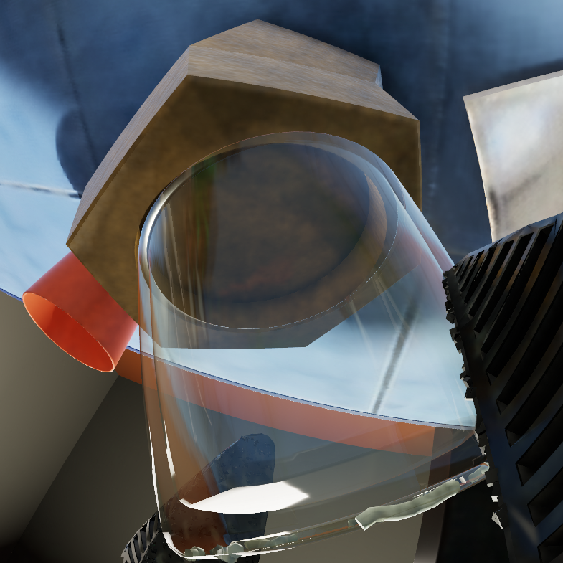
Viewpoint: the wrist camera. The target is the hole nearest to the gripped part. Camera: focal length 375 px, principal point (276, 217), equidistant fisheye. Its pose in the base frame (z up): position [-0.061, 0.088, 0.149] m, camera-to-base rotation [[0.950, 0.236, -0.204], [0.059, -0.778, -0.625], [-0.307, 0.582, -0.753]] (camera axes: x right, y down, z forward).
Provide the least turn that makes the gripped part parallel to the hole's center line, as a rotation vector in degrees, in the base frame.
[-1, -1, 1]
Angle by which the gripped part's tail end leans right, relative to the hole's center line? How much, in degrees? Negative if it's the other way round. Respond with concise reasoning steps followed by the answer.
Leading end at (279, 255)
50 mm back along its center line: (336, 435)
If it were straight, that would be at (330, 435)
The difference has a component of 5.5 px right
At about 5.23 px/mm, that's 5.5 / 5.23 = 1.1 mm
Its tail end leans asin(1.1 / 50) = 1° that way, so its leading end points left
So: 1
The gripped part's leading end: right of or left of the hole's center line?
Right
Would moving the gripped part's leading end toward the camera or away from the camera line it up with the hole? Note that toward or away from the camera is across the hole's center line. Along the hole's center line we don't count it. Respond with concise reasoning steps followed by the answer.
Leading end at (279, 255), hole at (265, 259)
Gap along the axis ≈ 8.6 mm
Pushed straight in, it lands at (273, 234)
Its miss has a component of 22.2 px toward the camera
Scale that way ≈ 2.42 px/mm
Offset = 22.2 / 2.42 = 9.2 mm
So: Away
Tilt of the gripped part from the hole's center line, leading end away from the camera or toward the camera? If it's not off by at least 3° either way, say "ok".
ok
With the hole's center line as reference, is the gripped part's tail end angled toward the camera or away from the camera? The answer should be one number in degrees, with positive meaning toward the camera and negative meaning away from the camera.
-1
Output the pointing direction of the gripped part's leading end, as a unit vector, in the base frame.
[-0.50, 0.02, -0.86]
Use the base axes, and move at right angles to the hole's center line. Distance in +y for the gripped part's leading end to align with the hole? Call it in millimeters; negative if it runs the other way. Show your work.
Move right ≈ -4.0 mm, along [0.85, 0.23, -0.47]
Move away from the camera ≈ 9.2 mm, along [0.20, -0.97, -0.11]
y: -4.0 × 0.23 + 9.2 × -0.97 = -9.8 mm
So: -9.8
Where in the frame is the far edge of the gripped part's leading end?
(296, 325)
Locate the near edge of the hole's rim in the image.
(235, 148)
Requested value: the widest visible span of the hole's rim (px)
255 px
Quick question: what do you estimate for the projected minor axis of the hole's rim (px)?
183 px
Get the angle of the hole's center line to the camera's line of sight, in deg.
46°
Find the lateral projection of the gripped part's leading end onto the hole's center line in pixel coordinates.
(271, 280)
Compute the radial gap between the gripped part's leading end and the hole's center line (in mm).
10.0 mm
